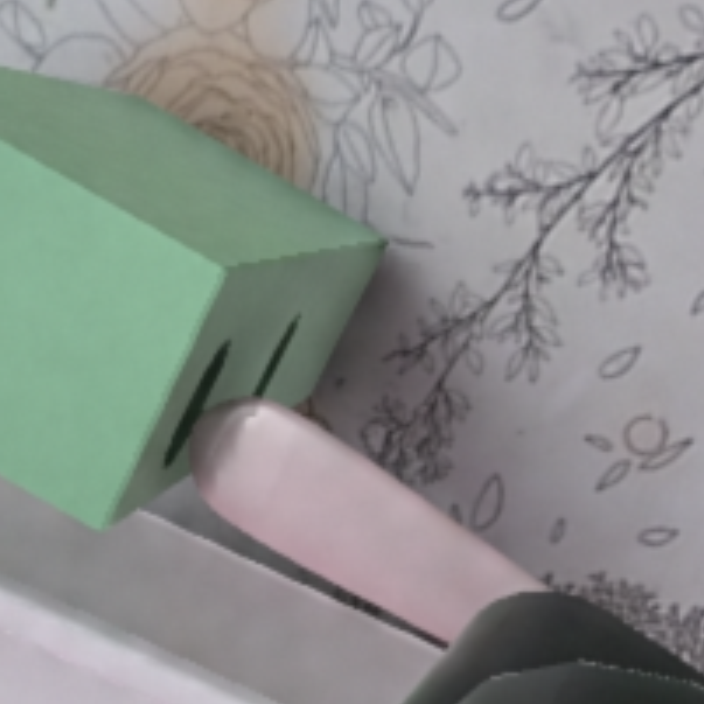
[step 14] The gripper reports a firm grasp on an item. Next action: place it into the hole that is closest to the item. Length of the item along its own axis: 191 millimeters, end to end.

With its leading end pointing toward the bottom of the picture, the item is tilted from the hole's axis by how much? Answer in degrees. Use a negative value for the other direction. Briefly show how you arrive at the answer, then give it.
Leading end at [194, 426]
30 mm back along its center line: [411, 557]
If it were straight, that would be at [414, 552]
The difference has a component of 5.1 px toward the bottom of the picture
At about 8.57 px/mm, that's 5.1 / 8.57 = 0.6 mm
Its back end leans asin(0.6 / 30) = 1° that way, so its leading end points toward the top of the picture
Answer: -1
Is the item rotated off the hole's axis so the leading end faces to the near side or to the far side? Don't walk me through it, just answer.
far side
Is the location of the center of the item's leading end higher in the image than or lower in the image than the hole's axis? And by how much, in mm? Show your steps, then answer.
Leading end at [194, 426], hole at [196, 405]
Gap along the axis ≈ 1.1 mm
Pushed straight in, it lands at [185, 421]
Its miss has a component of 19.4 px toward the bottom of the picture
Scale that way ≈ 8.52 px/mm
Offset = 19.4 / 8.52 = 2.3 mm
Answer: 2.3 mm lower
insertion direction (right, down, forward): [-0.87, -0.50, -0.02]
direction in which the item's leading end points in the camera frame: [-0.86, -0.51, 0.04]
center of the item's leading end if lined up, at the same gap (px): [204, 410]
